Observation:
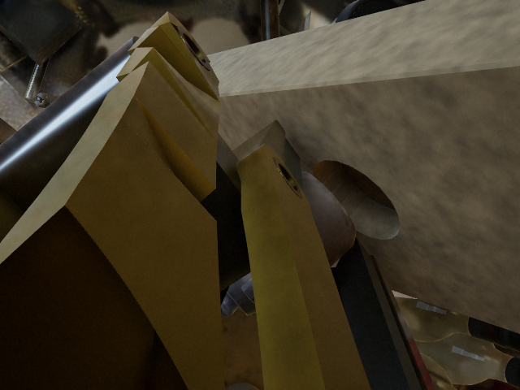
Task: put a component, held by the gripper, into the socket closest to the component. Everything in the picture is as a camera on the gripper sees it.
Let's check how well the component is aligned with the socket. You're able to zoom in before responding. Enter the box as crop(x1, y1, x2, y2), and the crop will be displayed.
crop(230, 110, 450, 330)
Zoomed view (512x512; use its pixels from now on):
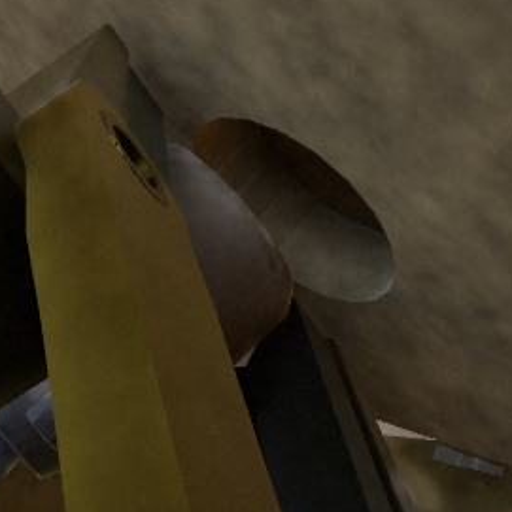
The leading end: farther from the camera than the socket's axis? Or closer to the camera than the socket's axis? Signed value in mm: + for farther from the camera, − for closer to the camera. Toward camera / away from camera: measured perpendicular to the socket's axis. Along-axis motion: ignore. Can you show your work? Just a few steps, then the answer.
Leading end at [212, 215], socket at [288, 212]
Gap along the axis ≈ 7.2 mm
Pushed straight in, it lands at [249, 175]
Its miss has a component of 2.3 px closer to the camera
Scale that way ≈ 3.9 px/mm
Offset = 2.3 / 3.9 = 0.6 mm
=> -0.6
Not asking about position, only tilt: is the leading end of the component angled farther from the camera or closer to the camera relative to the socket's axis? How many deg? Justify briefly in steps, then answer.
If it were straight, the component would be seen about 65° from end-on
It's seen about 75° from end-on
Its tail end leans 75 - 65 = 10° farther from the camera, so its leading end points closer to the camera
=> 10° closer
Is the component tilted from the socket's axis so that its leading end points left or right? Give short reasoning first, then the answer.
Leading end at [212, 215]
10 mm back along its center line: [151, 270]
If it were straight, that would be at [159, 272]
The difference has a component of 7.4 px left
At about 8.67 px/mm, that's 7.4 / 8.67 = 0.9 mm
Its tail end leans asin(0.9 / 10) = 5° that way, so its leading end points right
=> right
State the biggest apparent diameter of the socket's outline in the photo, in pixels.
247
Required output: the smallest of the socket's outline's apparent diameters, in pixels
115
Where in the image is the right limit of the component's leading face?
[295, 302]
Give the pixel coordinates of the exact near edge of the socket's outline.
[333, 167]
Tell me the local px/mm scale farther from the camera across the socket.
3.9
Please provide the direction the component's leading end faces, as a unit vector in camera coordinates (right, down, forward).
[0.74, -0.65, 0.19]
